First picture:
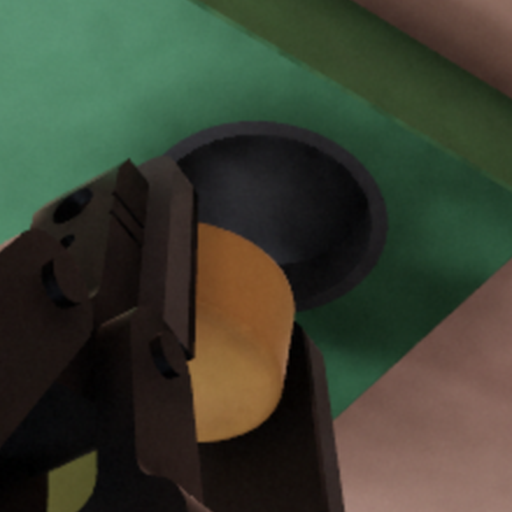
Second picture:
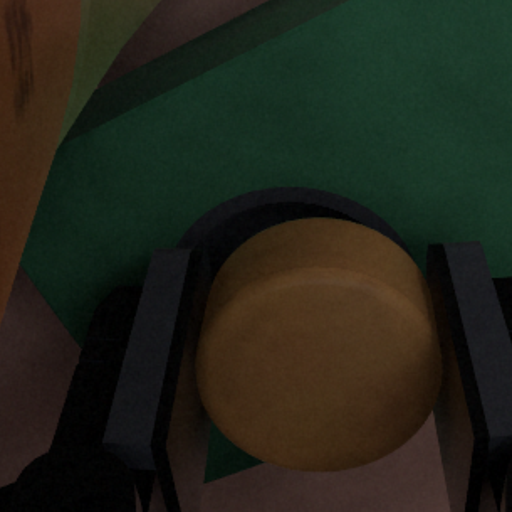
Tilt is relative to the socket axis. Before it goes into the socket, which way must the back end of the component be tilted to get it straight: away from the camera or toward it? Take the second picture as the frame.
The back end must be tilted 4.7° away from the camera.
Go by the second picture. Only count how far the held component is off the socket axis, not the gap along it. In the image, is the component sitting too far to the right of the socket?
Yes
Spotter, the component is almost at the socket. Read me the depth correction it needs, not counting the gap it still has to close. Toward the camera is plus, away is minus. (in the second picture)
-8 mm
